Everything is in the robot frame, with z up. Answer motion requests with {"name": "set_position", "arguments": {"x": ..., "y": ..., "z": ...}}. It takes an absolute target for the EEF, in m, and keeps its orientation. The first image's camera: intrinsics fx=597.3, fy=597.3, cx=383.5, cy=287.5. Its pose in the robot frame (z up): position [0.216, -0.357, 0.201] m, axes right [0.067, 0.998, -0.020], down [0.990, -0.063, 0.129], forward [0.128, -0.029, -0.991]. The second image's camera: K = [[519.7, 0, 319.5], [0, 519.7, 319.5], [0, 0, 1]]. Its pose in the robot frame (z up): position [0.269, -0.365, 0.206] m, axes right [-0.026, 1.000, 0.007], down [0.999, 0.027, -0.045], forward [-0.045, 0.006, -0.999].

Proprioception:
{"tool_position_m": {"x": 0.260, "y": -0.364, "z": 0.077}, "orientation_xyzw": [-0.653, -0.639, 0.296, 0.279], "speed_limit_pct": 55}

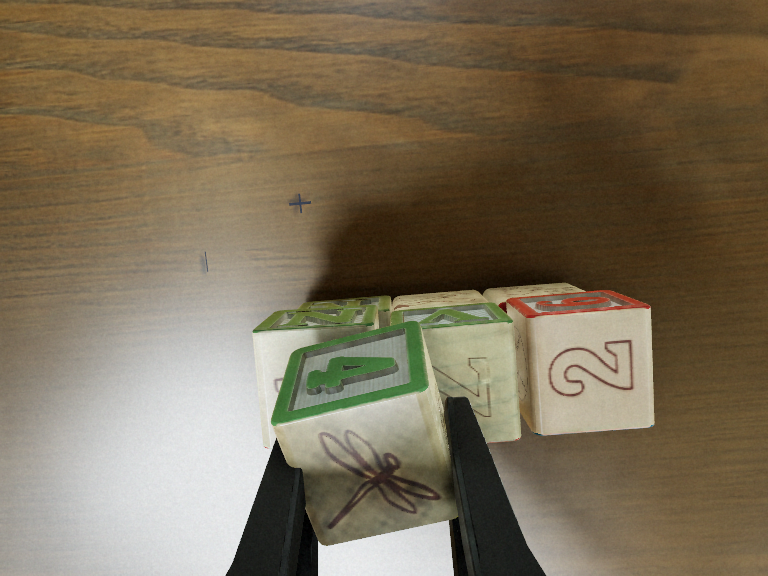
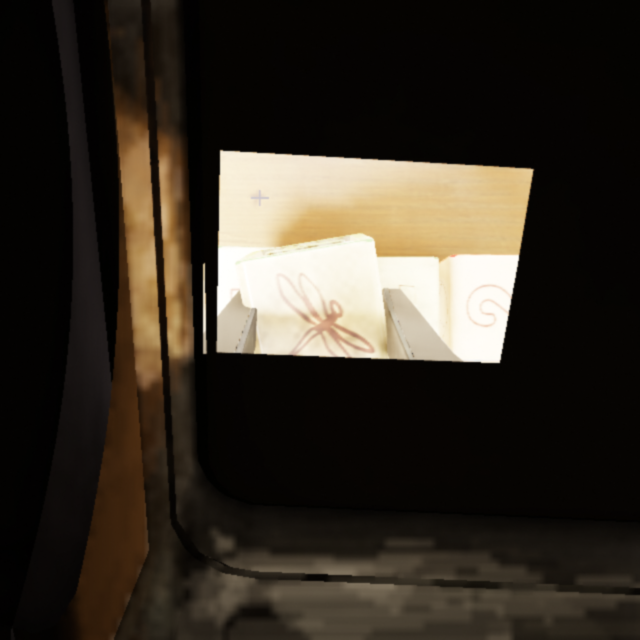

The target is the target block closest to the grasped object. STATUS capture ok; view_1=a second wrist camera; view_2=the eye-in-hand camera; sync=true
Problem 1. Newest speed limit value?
55%
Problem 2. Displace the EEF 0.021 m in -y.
{"name": "set_position", "arguments": {"x": 0.260, "y": -0.385, "z": 0.077}}
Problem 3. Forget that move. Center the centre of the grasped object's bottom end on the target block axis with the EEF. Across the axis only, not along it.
{"name": "set_position", "arguments": {"x": 0.260, "y": -0.378, "z": 0.077}}
